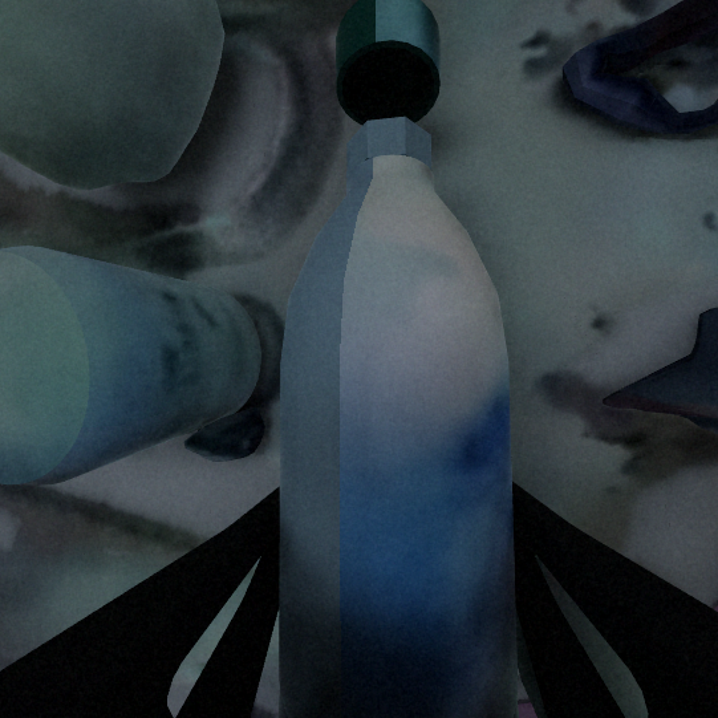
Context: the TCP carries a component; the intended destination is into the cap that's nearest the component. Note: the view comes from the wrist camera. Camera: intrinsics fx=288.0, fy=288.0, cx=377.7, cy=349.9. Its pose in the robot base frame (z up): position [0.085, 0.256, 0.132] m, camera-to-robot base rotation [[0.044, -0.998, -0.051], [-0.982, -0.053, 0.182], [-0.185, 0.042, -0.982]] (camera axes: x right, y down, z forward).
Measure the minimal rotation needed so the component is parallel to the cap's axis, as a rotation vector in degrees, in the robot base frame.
[0, -5, -1]

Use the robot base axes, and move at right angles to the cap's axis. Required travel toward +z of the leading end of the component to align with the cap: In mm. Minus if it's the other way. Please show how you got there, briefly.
Move to the right ≈ -0.4 mm, along [0.05, -0.99, -0.14]
Move further from the camera ≈ -0.4 mm, along [-0.01, 0.14, -0.99]
z: -0.4 × -0.14 + -0.4 × -0.99 = 0.5 mm
Final answer: 0.5

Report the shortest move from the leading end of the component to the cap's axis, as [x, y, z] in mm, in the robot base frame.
[0.0, 0.3, 0.4]

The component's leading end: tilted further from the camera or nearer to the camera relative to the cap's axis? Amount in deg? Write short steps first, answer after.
If it were straight, the component would be seen about 58° from end-on
It's seen about 53° from end-on
Its tail end leans 58 - 53 = 5° nearer to the camera, so its leading end points further from the camera
Final answer: 5° further

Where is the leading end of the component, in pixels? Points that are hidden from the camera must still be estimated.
(389, 151)

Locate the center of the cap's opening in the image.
(388, 93)

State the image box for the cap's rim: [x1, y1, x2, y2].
[342, 48, 434, 126]

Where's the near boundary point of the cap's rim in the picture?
(387, 46)

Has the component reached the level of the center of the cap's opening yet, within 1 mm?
No

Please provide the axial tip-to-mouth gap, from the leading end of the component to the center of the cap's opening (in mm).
18.7

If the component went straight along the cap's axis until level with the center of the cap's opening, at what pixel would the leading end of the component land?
(389, 94)

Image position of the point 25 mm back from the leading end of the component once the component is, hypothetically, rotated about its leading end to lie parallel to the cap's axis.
(390, 227)

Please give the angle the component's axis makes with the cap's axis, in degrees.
5
